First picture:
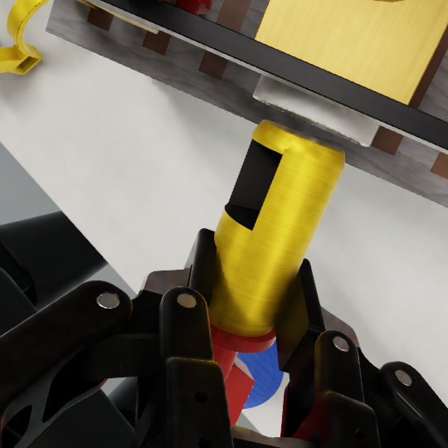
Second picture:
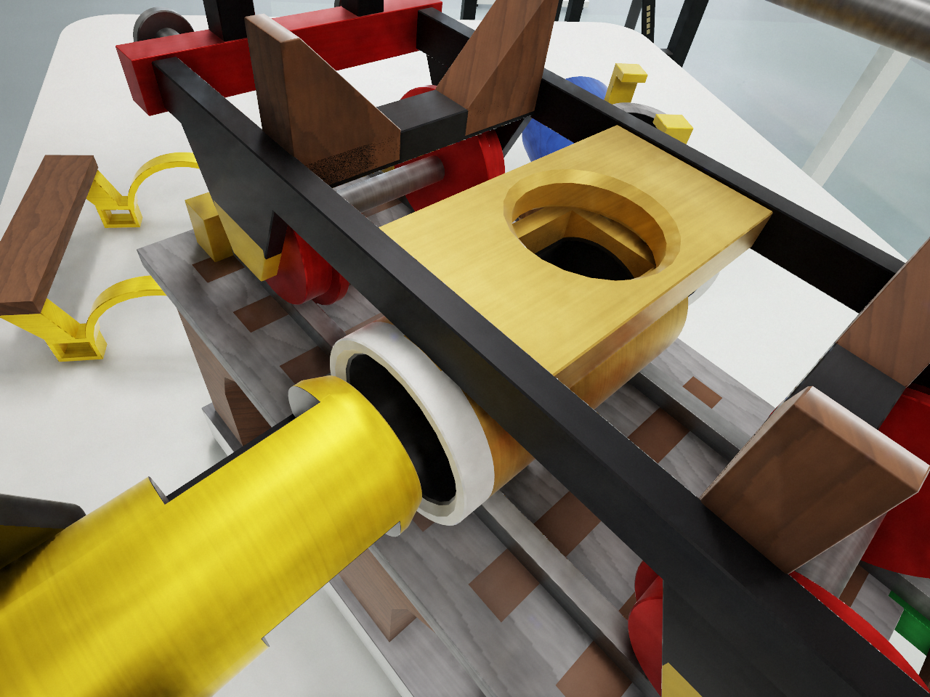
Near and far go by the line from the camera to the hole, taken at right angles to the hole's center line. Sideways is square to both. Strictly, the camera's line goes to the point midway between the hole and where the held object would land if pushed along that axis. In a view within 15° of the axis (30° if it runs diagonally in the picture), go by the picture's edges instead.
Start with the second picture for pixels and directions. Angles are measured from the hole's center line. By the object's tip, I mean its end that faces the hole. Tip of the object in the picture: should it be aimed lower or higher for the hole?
lower
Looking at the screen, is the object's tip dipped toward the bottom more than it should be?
No
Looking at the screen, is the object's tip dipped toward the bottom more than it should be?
No
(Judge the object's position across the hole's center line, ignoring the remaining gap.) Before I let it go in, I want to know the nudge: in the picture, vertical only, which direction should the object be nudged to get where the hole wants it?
Down
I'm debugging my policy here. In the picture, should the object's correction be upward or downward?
Downward
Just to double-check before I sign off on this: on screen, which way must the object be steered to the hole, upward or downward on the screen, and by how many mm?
Downward, 1.1 mm
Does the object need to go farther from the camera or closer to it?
Farther from the camera, by 2.2 mm.
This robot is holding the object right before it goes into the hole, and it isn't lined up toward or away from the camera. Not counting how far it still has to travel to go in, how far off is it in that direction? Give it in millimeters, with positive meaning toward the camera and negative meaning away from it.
+2.2 mm
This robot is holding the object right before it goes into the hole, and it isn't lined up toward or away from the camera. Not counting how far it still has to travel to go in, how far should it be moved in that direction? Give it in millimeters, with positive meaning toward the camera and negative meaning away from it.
-2.2 mm
